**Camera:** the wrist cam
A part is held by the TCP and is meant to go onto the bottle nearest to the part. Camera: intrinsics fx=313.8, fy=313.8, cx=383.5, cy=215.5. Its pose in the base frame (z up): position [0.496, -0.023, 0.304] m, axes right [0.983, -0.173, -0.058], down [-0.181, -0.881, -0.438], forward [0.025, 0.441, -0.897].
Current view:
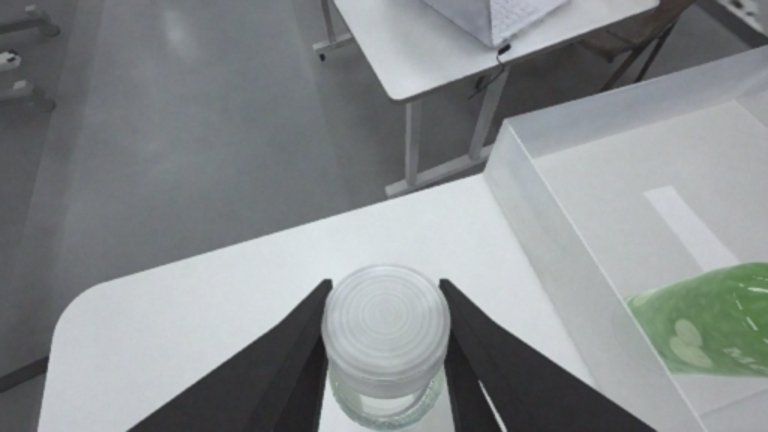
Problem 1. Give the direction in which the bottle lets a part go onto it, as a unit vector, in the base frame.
[0.00, 0.00, -1.00]

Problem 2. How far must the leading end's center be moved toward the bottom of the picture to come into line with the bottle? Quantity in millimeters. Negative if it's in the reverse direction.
8

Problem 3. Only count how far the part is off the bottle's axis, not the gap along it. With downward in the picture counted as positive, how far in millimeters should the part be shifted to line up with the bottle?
+8 mm

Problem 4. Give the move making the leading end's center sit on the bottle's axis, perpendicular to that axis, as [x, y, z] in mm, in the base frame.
[-3.9, -7.1, 0.0]

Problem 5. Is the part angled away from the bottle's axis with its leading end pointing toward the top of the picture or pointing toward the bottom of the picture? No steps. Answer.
down

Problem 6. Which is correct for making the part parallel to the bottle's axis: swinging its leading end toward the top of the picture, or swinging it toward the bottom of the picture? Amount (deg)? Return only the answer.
21.3° up

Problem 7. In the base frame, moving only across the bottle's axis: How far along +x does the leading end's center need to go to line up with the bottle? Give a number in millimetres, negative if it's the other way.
-4

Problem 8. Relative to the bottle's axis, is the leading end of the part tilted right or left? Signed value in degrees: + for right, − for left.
-1.5
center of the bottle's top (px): [381, 359]
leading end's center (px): [386, 332]
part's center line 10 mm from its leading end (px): [385, 317]
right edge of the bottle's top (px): [429, 359]
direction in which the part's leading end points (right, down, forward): [0.03, 0.73, 0.68]

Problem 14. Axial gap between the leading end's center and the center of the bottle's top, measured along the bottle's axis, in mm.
Hard to tell from nearly end-on: probably 4 to 17 mm. A side view would settle it.
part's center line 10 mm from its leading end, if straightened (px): [384, 329]
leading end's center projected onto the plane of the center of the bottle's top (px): [388, 336]
